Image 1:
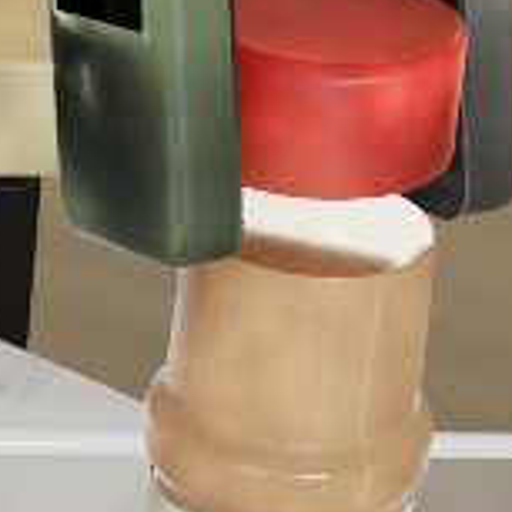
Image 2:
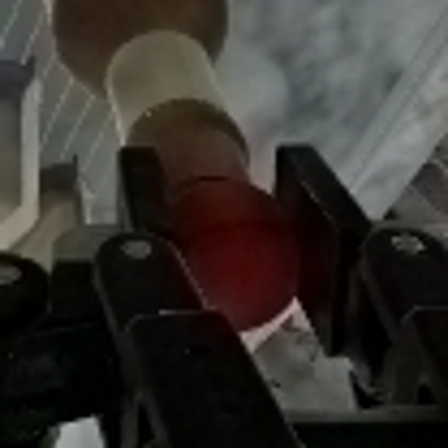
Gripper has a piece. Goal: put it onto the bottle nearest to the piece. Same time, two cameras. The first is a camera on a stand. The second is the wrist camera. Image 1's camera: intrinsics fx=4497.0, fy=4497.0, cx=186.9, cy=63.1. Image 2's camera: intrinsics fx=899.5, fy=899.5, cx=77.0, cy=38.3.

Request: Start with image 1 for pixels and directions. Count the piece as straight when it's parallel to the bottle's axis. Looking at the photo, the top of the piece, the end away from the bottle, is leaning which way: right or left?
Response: left
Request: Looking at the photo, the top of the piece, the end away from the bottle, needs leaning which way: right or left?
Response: right
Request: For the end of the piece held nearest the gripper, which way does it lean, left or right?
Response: left
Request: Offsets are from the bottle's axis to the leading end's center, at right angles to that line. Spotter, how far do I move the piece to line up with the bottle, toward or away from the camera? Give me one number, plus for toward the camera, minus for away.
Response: +3 mm
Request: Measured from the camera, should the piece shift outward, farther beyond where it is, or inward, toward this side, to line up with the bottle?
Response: Inward
